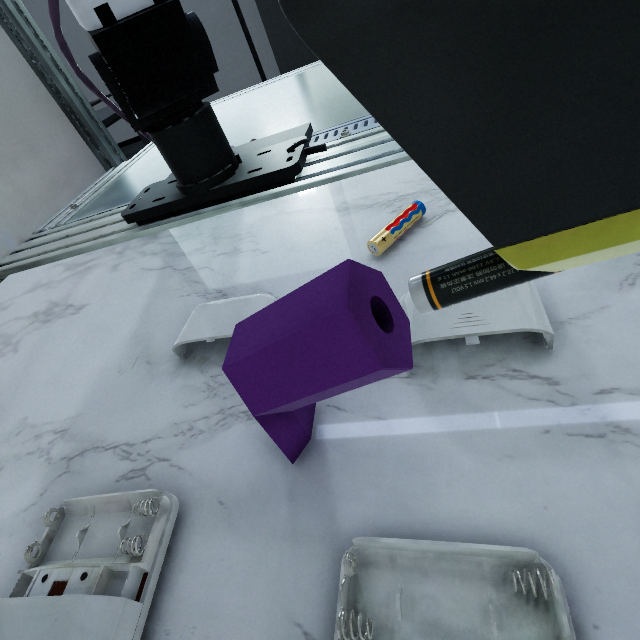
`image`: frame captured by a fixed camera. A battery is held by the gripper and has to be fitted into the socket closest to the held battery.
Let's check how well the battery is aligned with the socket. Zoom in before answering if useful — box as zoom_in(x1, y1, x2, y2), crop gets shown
zoom_in(340, 220, 540, 420)
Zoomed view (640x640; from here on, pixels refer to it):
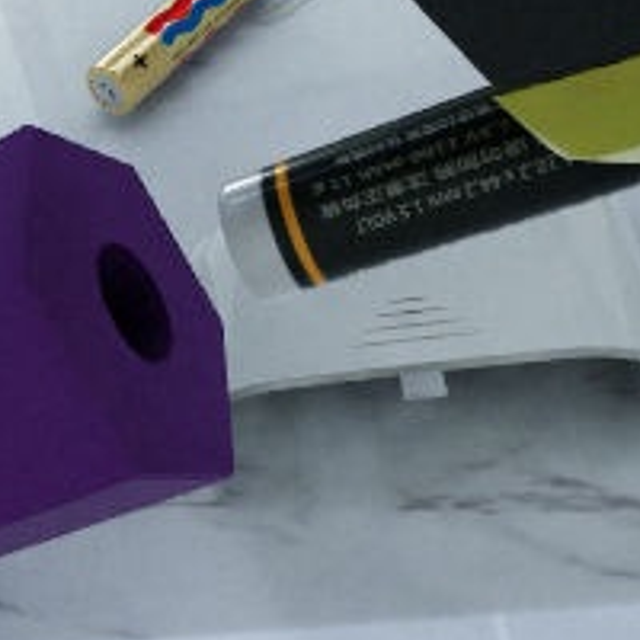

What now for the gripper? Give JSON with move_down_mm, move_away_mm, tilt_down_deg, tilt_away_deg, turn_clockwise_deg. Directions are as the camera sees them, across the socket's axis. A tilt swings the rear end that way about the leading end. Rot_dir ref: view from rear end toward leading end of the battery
{"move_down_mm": 0.8, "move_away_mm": 1.7, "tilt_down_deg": -6, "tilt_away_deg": -5, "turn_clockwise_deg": 0}

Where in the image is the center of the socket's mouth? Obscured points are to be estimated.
(135, 302)

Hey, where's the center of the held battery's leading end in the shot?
(238, 245)

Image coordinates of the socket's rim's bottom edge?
(164, 363)

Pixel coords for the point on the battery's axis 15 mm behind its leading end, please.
(431, 179)

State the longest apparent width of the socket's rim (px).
134

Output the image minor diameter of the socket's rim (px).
55

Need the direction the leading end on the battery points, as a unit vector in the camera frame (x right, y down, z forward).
[-0.83, 0.29, 0.47]

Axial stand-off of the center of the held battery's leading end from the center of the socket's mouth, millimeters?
10.8 mm

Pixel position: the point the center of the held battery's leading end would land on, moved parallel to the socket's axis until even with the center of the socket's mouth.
(124, 297)
